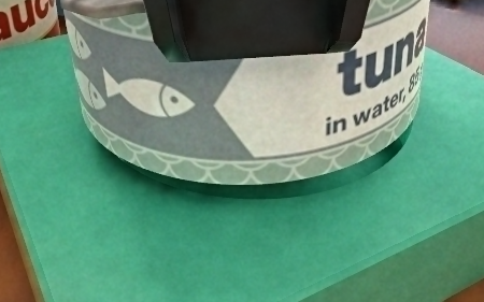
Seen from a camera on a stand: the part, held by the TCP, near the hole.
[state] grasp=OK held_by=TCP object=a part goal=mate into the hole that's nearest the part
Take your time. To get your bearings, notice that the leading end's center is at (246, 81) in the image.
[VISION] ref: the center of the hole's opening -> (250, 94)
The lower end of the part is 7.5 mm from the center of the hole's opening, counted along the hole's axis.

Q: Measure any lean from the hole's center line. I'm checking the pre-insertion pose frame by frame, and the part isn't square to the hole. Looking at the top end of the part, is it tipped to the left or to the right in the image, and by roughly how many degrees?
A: To the left, about 2°

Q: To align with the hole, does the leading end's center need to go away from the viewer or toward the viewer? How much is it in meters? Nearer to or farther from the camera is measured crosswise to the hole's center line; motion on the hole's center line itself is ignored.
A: Away, 0.0073 m

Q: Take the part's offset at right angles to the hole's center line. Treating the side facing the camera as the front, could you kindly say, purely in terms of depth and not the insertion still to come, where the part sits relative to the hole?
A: In front of it

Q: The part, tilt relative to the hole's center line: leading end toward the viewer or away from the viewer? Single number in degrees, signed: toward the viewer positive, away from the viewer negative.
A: +1

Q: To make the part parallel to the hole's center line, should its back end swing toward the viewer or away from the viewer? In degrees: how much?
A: Toward, 1°

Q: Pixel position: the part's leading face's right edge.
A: (413, 77)

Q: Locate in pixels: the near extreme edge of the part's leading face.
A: (244, 187)

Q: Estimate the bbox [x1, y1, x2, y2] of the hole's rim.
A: [94, 29, 413, 199]

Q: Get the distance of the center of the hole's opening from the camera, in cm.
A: 12.8 cm

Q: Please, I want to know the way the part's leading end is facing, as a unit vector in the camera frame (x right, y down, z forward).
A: [0.07, 0.90, 0.43]

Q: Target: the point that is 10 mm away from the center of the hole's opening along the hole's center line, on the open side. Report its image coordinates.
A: (250, 53)

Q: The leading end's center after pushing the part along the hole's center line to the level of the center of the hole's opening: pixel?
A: (246, 112)
